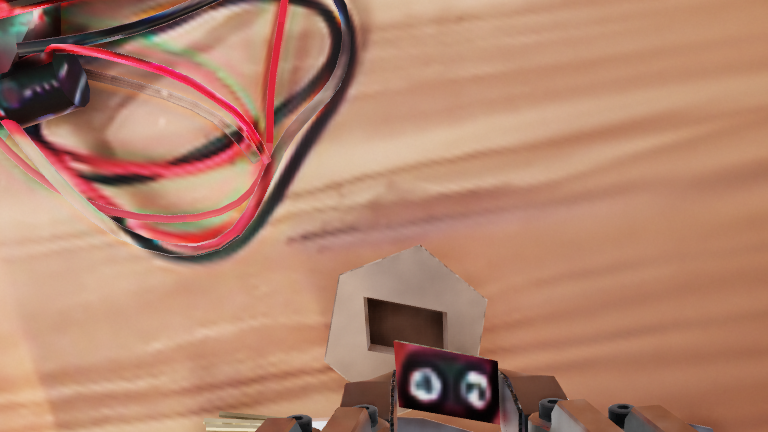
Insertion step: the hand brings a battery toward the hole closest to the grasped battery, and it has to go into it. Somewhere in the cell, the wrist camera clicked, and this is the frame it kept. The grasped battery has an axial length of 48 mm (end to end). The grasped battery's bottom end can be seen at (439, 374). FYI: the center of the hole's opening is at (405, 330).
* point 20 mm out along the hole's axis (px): (406, 334)
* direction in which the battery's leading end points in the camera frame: [0.03, 0.14, 0.99]
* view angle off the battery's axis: 4°
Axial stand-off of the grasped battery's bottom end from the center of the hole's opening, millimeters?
Hard to tell from nearly end-on: probably 0 to 24 mm. A look from the side would help.
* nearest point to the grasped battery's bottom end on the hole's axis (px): (406, 332)
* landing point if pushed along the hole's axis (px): (438, 370)
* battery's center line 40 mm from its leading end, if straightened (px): (447, 391)
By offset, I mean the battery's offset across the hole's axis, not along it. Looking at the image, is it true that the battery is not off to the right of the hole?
No
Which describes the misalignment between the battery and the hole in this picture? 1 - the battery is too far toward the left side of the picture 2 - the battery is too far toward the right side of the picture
2
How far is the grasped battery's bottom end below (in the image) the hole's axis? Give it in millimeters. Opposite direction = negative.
12.6
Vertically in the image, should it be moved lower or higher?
Higher
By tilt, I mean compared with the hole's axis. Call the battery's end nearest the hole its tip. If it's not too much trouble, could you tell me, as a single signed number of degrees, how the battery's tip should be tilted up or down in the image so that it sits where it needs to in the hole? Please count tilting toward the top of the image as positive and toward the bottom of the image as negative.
+4°
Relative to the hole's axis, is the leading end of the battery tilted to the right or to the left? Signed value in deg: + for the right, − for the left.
1
